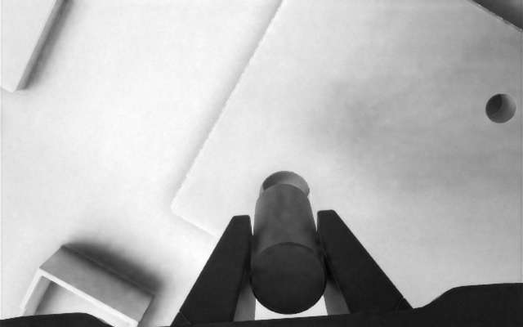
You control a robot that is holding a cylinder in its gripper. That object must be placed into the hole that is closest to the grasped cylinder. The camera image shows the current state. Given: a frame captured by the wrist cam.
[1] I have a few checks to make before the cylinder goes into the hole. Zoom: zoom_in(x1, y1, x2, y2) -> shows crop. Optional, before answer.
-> zoom_in(180, 110, 380, 310)
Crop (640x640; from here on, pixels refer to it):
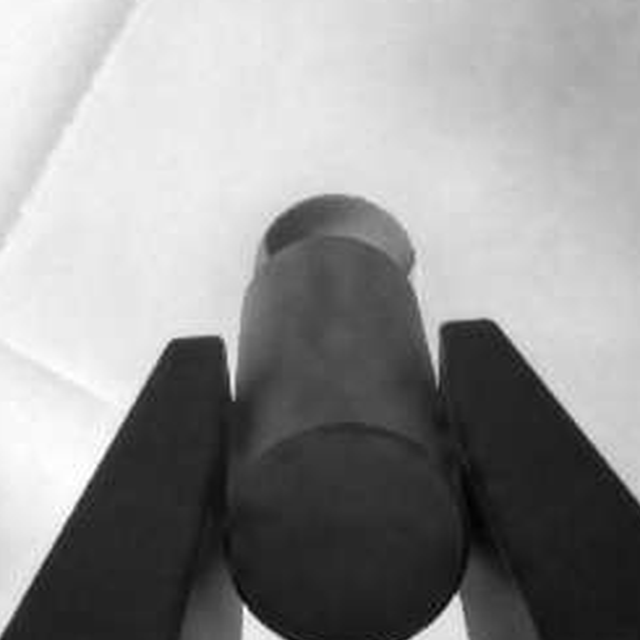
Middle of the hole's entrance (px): (336, 274)
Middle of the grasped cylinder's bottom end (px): (329, 321)
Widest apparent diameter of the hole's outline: 164 px
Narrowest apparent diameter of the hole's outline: 156 px
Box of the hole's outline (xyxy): [255, 195, 418, 351]
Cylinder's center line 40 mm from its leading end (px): (342, 490)
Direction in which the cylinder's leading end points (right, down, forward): [0.01, -0.22, 0.98]
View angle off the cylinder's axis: 17 degrees
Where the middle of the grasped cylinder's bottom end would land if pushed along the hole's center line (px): (340, 244)
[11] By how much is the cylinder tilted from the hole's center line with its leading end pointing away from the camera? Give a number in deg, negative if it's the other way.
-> 1
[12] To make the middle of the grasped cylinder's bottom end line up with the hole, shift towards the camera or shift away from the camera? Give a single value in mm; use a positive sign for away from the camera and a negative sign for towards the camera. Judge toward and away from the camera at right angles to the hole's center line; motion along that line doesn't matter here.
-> 3.2
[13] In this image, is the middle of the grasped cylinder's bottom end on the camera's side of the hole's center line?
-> Yes
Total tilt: 4 degrees
